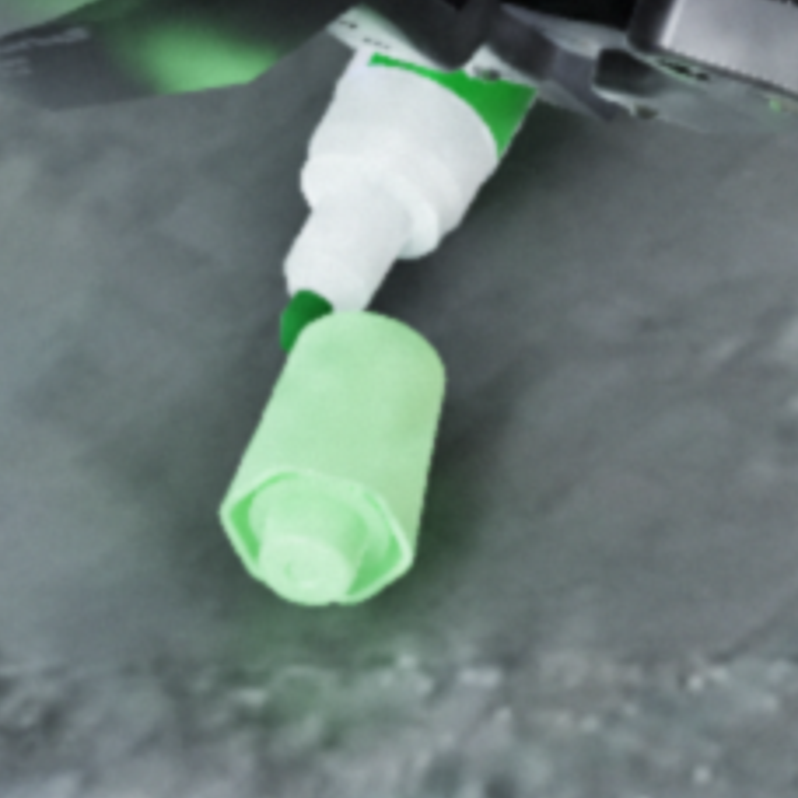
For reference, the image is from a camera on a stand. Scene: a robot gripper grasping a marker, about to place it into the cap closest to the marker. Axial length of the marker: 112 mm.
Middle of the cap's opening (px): (369, 366)
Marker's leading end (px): (288, 348)
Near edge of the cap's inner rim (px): (384, 320)
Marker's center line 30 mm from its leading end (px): (415, 128)
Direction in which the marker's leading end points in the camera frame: [-0.38, 0.74, -0.56]
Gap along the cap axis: 4 mm
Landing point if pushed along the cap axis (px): (278, 378)
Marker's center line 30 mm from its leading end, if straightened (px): (355, 142)
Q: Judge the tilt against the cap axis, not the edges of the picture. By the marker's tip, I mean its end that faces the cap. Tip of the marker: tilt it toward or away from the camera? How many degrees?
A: Toward, 11.0°
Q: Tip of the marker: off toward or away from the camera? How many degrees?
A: Away, 11.0°
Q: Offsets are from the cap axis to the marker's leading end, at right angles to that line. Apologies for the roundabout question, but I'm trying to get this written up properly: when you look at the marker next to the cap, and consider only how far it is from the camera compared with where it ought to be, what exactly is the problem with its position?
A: It's too far from the camera
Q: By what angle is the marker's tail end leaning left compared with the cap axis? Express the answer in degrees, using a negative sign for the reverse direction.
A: -10.3
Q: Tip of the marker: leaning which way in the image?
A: Left
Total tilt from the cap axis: 15.0°
